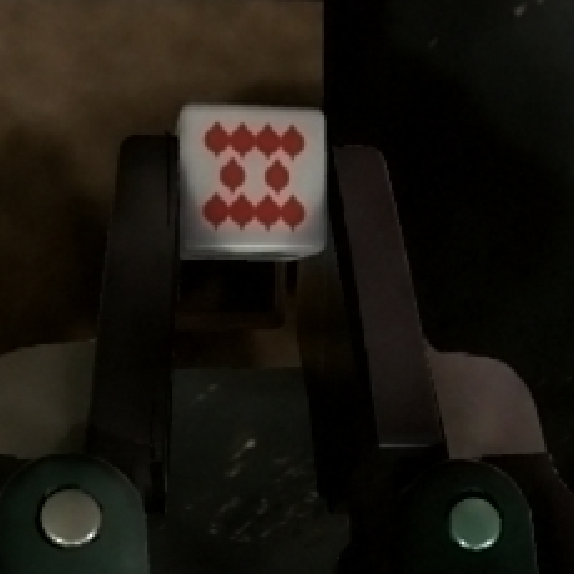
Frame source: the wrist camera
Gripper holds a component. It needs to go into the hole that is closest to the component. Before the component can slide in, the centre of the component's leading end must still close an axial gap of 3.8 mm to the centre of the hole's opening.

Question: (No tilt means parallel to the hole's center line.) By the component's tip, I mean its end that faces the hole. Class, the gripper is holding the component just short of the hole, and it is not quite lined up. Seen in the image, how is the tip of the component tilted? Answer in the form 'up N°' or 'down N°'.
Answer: down 14°

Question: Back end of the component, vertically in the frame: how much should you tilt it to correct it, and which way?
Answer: 14°, down

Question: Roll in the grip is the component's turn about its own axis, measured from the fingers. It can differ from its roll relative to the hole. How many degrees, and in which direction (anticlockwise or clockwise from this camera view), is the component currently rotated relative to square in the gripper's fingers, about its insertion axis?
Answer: 2°, anticlockwise

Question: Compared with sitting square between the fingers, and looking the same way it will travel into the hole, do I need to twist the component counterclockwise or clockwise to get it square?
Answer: clockwise

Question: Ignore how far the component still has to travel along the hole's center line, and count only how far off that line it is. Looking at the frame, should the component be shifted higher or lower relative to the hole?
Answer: Lower

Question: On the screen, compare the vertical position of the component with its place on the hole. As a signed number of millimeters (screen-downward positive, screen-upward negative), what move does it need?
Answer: +9.8 mm
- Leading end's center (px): (235, 196)
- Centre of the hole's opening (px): (221, 267)
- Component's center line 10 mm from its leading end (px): (247, 184)
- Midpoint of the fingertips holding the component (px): (243, 194)
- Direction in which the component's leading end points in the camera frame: [-0.11, 0.15, 0.98]
